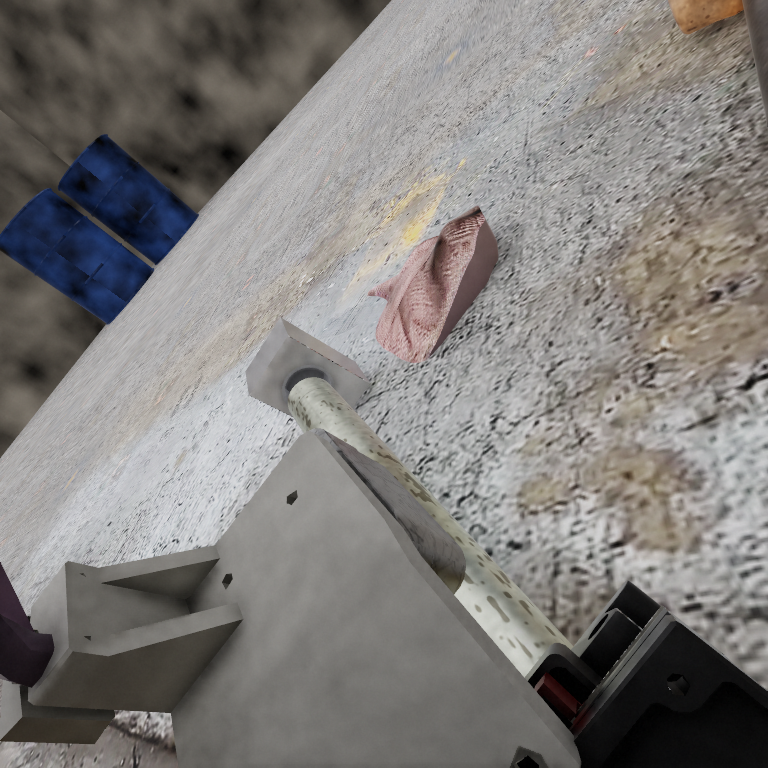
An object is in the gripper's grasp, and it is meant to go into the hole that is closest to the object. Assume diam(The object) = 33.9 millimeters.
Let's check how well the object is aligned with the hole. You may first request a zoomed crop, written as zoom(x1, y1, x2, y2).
zoom(230, 320, 370, 460)
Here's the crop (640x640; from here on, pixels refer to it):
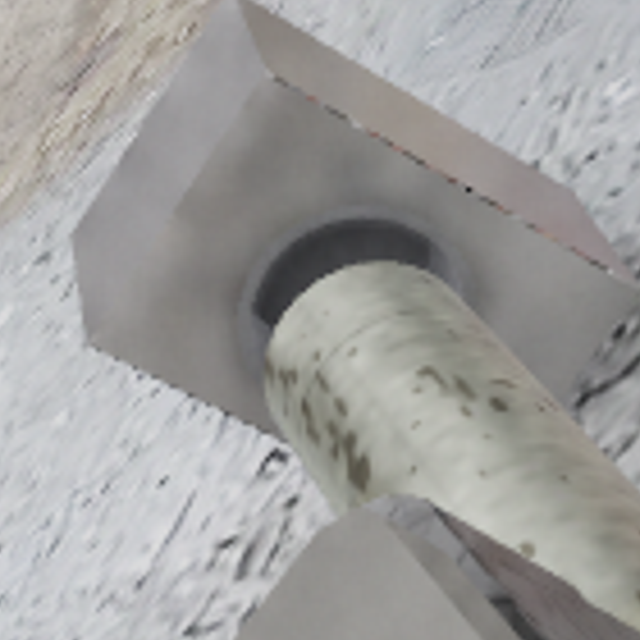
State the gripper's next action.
Swing the object's rear end 7.0 degrees left, pivoting on its leading end. Shift the object 0.9 mm right and 3.3 mm away from the camera. Then slide it straight in.
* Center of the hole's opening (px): (359, 317)
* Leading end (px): (372, 365)
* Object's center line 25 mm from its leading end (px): (420, 427)
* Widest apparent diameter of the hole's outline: 216 px
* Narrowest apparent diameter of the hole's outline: 193 px
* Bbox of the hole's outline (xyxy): [251, 218, 464, 414]
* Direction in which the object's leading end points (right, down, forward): [-0.40, -0.33, 0.85]
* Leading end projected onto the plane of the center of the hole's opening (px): (346, 302)
